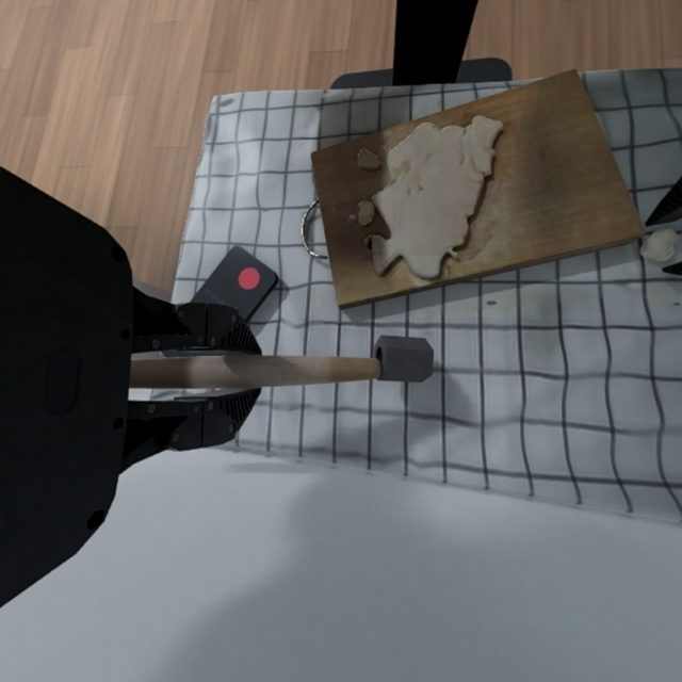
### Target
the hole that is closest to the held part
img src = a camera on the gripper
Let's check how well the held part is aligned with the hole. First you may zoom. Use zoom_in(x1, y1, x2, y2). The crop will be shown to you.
zoom_in(290, 330, 400, 440)
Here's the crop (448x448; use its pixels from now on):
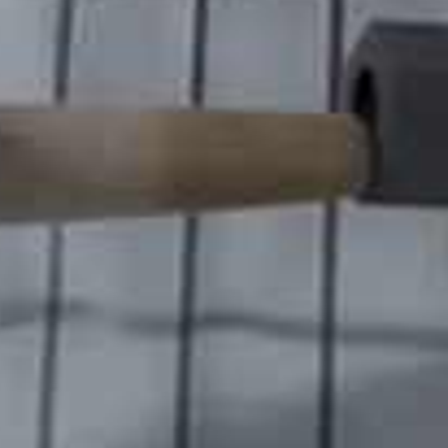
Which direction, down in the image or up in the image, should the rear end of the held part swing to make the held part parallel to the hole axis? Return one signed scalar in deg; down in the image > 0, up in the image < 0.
-4
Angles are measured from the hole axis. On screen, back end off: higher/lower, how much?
Lower, 4°
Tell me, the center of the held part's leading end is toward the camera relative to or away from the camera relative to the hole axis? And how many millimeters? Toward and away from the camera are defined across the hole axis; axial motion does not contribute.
Hard to tell from this view: somewhere between 15.0 mm toward and 0.0 mm. I'd look again from closer, or from another side.
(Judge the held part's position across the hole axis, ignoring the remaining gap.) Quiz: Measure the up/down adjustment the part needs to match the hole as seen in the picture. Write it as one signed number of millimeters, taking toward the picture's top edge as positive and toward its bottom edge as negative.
+9.6 mm
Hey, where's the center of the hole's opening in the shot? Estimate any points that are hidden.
(362, 112)
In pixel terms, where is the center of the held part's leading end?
(364, 156)
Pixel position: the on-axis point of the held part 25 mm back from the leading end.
(250, 158)
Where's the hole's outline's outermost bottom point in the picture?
(360, 159)
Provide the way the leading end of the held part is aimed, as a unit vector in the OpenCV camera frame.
[0.99, 0.00, 0.15]
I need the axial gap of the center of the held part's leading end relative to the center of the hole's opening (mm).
1.3
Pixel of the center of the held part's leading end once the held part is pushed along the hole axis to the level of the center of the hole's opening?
(370, 156)
